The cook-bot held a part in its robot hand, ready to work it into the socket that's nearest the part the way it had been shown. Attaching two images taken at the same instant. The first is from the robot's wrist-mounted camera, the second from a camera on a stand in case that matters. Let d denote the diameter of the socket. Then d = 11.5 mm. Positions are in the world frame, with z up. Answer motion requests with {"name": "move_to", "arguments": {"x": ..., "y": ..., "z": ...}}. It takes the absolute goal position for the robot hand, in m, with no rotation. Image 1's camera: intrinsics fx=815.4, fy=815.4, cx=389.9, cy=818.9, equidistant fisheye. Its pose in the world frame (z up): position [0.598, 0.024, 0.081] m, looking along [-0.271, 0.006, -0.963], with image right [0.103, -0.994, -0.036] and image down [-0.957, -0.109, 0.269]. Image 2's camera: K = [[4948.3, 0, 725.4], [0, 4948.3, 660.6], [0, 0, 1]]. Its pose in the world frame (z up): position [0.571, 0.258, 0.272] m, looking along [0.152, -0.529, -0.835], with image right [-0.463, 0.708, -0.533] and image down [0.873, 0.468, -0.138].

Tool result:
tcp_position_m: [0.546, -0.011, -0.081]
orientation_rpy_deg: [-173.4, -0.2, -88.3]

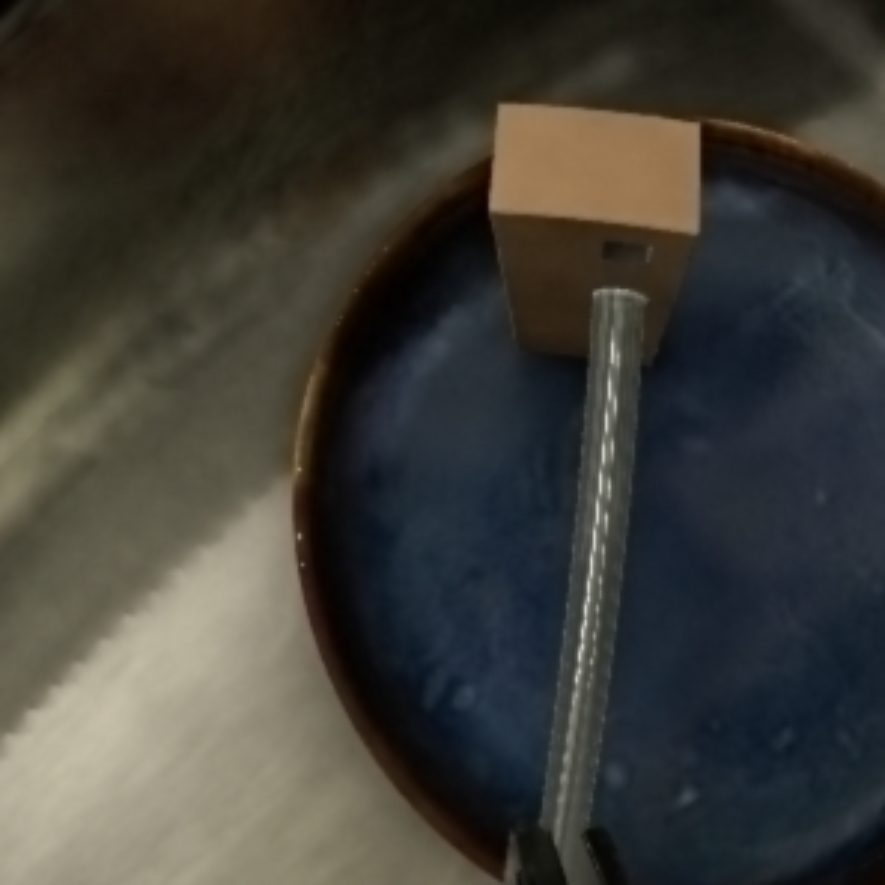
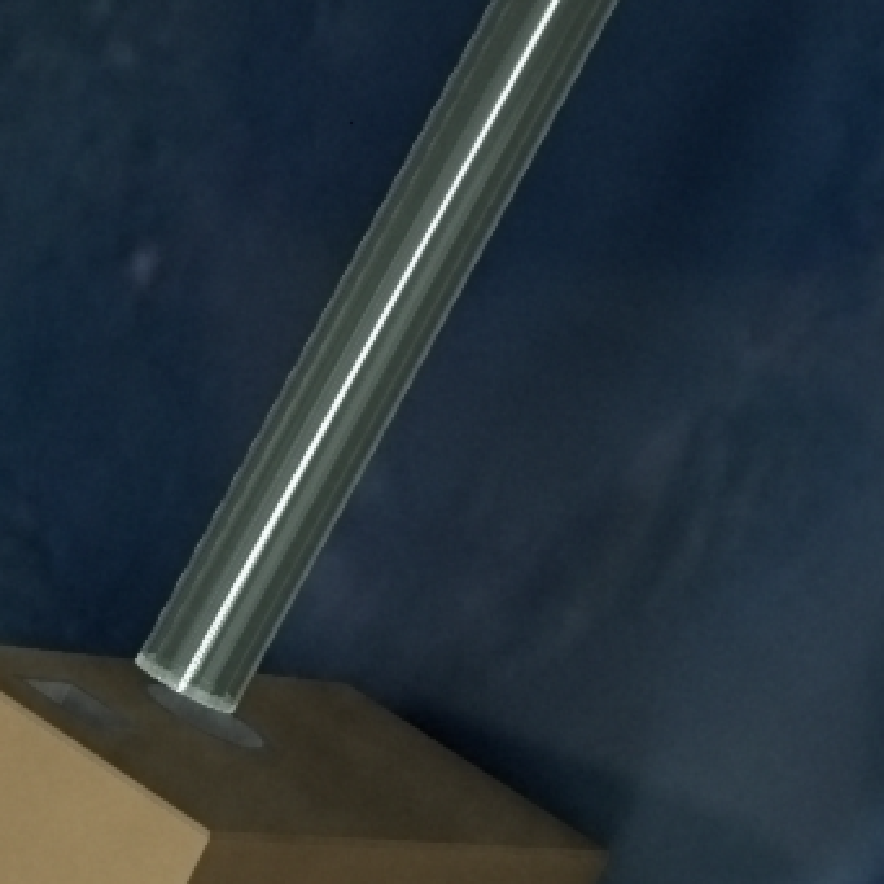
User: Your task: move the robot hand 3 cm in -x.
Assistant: {"name": "move_to", "arguments": {"x": 0.516, "y": -0.011, "z": -0.081}}

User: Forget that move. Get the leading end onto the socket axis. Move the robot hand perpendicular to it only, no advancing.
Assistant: {"name": "move_to", "arguments": {"x": 0.546, "y": -0.012, "z": -0.087}}
